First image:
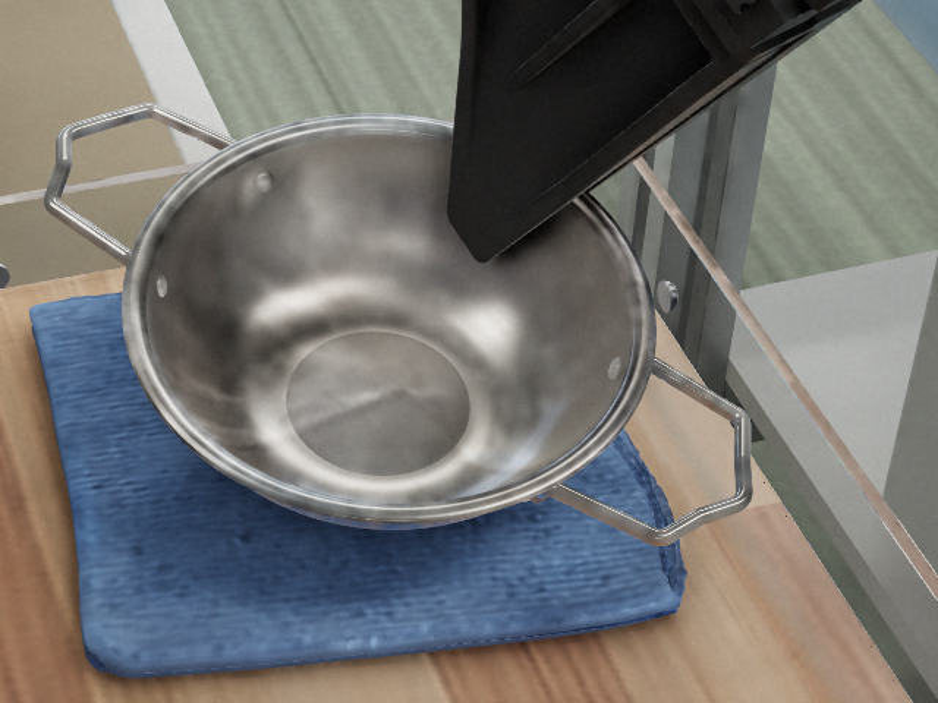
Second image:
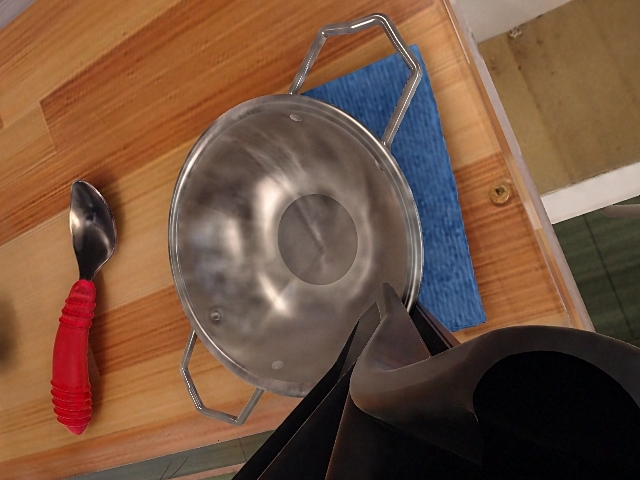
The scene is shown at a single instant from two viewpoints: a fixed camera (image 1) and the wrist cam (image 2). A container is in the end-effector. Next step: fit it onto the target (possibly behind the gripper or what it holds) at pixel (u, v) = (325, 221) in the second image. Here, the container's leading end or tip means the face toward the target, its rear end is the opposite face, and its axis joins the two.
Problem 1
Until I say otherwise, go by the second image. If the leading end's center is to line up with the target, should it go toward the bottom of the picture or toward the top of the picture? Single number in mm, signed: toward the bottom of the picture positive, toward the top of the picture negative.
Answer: -6.7
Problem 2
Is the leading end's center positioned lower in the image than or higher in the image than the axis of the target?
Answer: lower
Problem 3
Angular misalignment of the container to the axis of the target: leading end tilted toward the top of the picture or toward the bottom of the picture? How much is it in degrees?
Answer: up, 1°
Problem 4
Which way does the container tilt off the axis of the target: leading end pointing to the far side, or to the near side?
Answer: near side
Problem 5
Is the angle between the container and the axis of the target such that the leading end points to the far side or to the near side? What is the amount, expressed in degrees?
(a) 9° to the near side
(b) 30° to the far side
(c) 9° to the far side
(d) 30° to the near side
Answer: a
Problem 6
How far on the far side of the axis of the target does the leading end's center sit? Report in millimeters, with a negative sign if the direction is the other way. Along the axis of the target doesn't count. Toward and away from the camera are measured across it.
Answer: 1.1
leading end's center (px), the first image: (378, 403)
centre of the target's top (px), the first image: (341, 440)
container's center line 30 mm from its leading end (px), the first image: (389, 301)
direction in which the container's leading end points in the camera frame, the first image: [-0.10, 0.64, 0.76]
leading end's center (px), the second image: (316, 239)
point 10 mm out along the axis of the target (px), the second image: (316, 222)
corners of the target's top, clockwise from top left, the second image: (189, 133), (420, 40), (495, 331), (247, 368)
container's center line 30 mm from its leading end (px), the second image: (270, 250)
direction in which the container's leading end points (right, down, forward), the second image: [0.48, -0.11, 0.87]
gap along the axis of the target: 10.3 mm
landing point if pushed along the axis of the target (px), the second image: (324, 238)
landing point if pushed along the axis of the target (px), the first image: (376, 443)
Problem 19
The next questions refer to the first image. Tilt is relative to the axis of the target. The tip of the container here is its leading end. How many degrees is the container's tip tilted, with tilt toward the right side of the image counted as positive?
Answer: -2°
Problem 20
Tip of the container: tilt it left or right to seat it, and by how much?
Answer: Right by 2°
